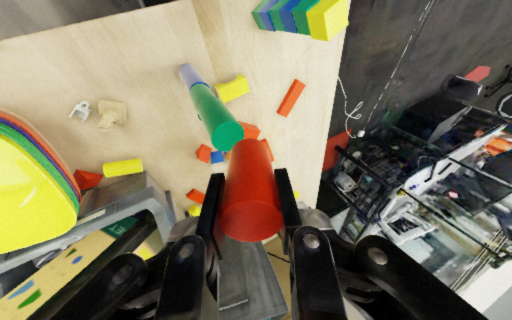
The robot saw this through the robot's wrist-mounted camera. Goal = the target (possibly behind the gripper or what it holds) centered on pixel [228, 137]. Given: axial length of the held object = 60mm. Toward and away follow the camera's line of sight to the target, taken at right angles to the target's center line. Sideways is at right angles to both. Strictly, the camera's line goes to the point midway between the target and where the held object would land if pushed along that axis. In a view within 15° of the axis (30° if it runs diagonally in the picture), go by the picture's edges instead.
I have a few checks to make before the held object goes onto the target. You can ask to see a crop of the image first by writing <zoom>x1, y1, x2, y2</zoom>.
<zoom>190, 80, 360, 250</zoom>
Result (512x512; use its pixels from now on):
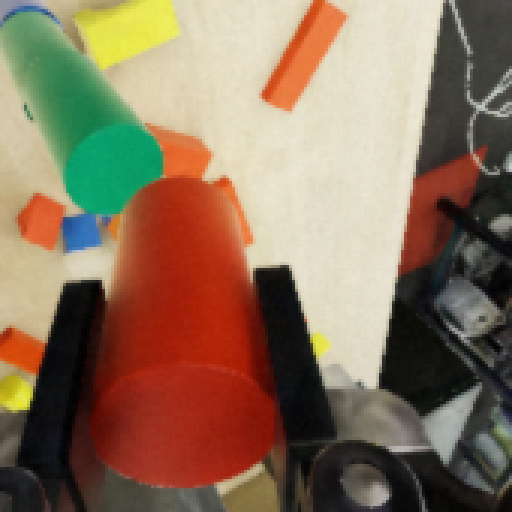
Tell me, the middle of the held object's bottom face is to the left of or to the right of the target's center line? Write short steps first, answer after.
Leading end at (179, 228), target at (116, 173)
Gap along the axis ≈ 29.5 mm
Pushed straight on, it lands at (138, 168)
Its miss has a component of 21.3 px to the right
Scale that way ≈ 3.52 px/mm
Offset = 21.3 / 3.52 = 6.1 mm
So: right
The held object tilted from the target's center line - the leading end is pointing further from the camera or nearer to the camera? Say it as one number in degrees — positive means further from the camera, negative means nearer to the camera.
17
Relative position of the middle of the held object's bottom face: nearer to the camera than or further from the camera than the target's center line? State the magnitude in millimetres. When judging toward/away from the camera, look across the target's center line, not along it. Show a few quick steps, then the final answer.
Leading end at (179, 228), target at (116, 173)
Gap along the axis ≈ 29.5 mm
Pushed straight on, it lands at (138, 168)
Its miss has a component of 8.1 px further from the camera
Scale that way ≈ 2.88 px/mm
Offset = 8.1 / 2.88 = 2.8 mm
So: 2.8 mm further
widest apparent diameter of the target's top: 105 px
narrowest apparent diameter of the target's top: 86 px
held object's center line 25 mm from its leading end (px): (181, 291)
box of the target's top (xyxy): [64, 124, 164, 216]
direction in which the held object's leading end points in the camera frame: [-0.04, -0.55, 0.84]
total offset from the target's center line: 6.7 mm
